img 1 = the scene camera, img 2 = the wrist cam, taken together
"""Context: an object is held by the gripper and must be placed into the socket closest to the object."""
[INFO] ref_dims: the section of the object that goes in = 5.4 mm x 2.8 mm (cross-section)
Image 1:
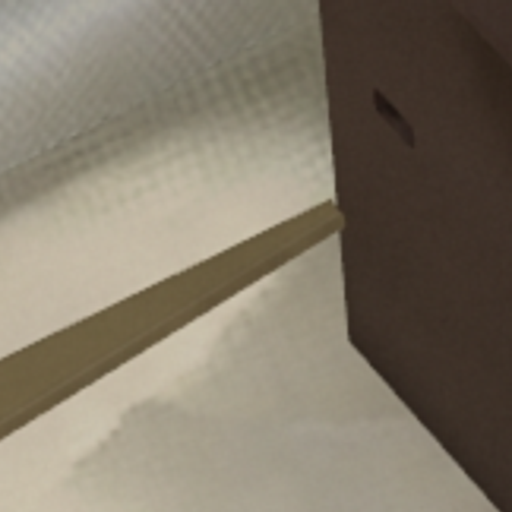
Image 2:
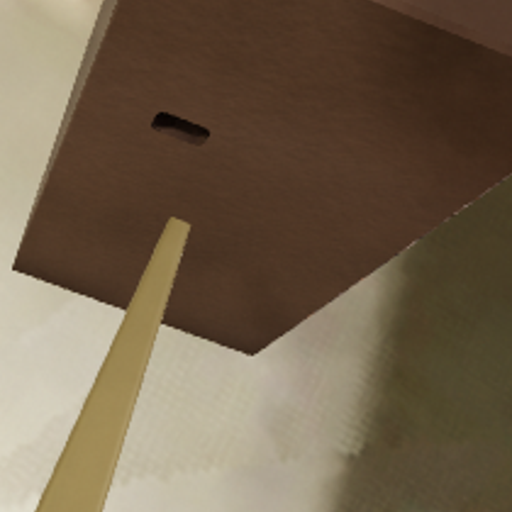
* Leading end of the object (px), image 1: (338, 212)
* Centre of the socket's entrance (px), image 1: (394, 118)
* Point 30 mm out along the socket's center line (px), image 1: (129, 287)
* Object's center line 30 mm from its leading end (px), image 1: (58, 366)
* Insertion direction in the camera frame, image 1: [0.81, -0.55, 0.21]
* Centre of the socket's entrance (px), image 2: (180, 129)
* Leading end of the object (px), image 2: (179, 223)
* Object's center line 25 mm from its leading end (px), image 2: (102, 425)
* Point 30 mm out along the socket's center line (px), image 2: (106, 377)
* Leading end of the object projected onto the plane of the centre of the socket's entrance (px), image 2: (199, 153)
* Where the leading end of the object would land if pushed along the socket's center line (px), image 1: (417, 162)
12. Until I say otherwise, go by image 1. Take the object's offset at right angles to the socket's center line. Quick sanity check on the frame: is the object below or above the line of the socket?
Below
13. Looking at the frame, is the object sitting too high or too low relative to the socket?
Too low
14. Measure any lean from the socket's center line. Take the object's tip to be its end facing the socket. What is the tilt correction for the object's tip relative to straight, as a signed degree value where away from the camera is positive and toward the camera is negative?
+2°
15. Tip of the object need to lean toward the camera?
No
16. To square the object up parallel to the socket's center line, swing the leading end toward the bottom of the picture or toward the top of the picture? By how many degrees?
Up, 4 degrees
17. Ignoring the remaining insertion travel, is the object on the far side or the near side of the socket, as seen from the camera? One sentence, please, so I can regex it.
It is on the far side.
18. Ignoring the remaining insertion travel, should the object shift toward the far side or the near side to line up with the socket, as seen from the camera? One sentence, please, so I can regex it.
It should shift toward the near side.
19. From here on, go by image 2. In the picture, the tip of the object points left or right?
right
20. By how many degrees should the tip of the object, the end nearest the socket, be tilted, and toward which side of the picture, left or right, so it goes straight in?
4° to the left
